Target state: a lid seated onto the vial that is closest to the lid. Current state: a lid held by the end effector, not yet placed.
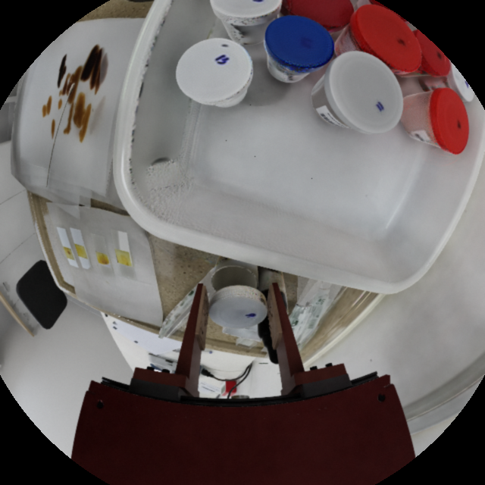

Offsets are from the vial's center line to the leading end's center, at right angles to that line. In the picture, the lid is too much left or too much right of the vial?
Too much right
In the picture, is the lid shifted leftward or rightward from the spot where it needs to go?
It's shifted rightward.
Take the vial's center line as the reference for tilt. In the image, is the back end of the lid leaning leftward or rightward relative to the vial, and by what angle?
Rightward, 5°
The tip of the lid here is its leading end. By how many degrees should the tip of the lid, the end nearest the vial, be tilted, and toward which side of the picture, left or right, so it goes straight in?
5° to the right
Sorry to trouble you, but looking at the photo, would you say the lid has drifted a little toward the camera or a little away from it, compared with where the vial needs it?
away
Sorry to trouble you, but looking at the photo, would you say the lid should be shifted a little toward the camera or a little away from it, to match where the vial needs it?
toward
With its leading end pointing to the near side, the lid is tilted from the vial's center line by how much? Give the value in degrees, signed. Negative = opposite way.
1
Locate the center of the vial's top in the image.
(234, 284)
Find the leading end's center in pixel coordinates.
(237, 304)
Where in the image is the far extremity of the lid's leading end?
(235, 319)
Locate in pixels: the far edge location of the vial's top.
(233, 299)
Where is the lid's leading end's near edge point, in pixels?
(240, 284)
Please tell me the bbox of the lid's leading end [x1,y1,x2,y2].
[209, 285, 266, 319]
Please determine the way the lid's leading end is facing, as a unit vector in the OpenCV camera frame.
[-0.04, -0.56, 0.83]
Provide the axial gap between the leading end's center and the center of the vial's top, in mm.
19.5
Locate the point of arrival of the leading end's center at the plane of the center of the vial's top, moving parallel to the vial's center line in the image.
(239, 286)
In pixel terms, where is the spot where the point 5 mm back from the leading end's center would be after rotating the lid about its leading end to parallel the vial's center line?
(237, 309)
